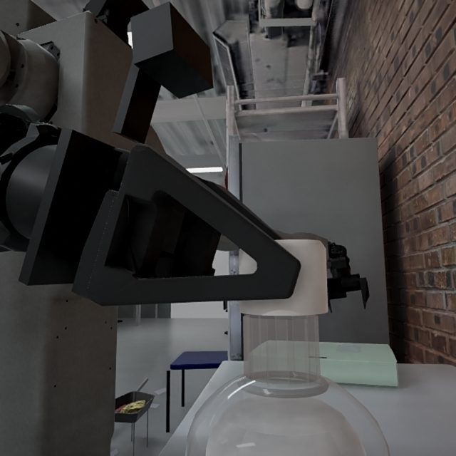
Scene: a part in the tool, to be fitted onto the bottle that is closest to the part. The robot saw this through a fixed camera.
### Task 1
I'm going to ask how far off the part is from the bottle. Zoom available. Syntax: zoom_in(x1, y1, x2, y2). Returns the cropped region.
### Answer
zoom_in(210, 220, 350, 360)
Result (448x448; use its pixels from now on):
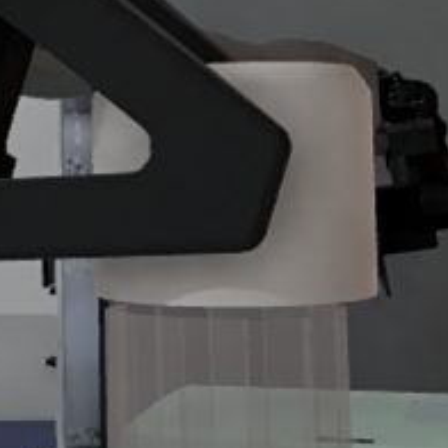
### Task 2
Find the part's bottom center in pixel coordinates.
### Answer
(232, 292)
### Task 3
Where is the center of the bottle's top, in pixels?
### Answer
(225, 308)
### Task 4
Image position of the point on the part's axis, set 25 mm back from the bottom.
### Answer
(225, 103)
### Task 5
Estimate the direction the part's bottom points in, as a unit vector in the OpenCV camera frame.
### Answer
[0.02, 0.99, -0.12]
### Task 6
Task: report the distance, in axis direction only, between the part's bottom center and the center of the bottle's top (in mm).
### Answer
2.3 mm
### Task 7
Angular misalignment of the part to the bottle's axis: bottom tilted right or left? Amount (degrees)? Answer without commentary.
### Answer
0 deg
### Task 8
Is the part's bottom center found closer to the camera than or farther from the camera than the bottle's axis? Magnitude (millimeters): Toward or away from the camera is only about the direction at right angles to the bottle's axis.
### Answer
Hard to tell from this view: probably between 14.0 mm closer and 1.0 mm farther. A closer look or another angle would help.
